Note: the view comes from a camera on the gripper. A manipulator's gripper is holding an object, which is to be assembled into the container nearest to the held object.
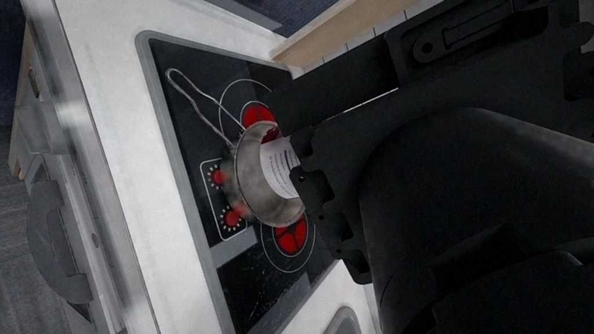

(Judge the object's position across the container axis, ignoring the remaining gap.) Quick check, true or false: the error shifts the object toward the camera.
True
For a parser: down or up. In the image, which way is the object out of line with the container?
up
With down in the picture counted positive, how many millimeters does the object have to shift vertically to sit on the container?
7 mm
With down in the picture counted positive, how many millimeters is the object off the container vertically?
-7 mm
